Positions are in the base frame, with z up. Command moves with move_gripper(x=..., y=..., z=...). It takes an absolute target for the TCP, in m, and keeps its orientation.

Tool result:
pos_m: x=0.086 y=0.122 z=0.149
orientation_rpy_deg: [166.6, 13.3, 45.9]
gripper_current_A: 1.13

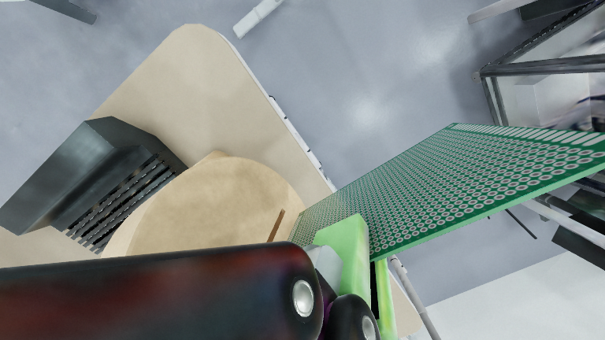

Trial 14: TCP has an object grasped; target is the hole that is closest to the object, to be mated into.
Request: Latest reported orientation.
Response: [166.6, 13.3, 45.9]

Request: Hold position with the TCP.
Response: move_gripper(x=0.086, y=0.122, z=0.149)
